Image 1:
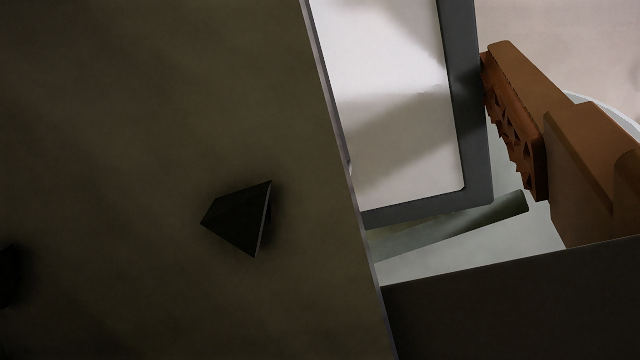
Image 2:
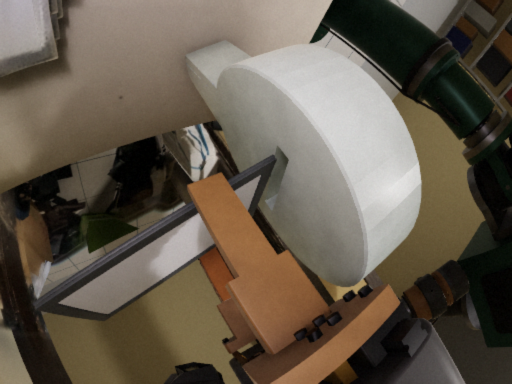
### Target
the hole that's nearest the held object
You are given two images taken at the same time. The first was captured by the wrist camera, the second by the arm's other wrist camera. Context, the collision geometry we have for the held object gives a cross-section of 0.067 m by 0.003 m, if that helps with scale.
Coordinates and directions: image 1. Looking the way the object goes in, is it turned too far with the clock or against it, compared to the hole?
Against it
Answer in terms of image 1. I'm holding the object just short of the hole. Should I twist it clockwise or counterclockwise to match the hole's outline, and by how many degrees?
Clockwise, 3 degrees.
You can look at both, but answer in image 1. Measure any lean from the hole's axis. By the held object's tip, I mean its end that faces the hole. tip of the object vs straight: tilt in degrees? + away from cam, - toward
+12°
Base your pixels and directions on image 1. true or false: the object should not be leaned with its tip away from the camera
true
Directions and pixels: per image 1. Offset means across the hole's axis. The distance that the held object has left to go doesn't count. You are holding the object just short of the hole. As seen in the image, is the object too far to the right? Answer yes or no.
No
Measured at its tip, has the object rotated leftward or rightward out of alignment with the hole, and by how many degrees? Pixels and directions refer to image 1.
Leftward, 10°
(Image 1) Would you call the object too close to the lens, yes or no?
No
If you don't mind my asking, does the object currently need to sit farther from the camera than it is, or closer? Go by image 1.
closer
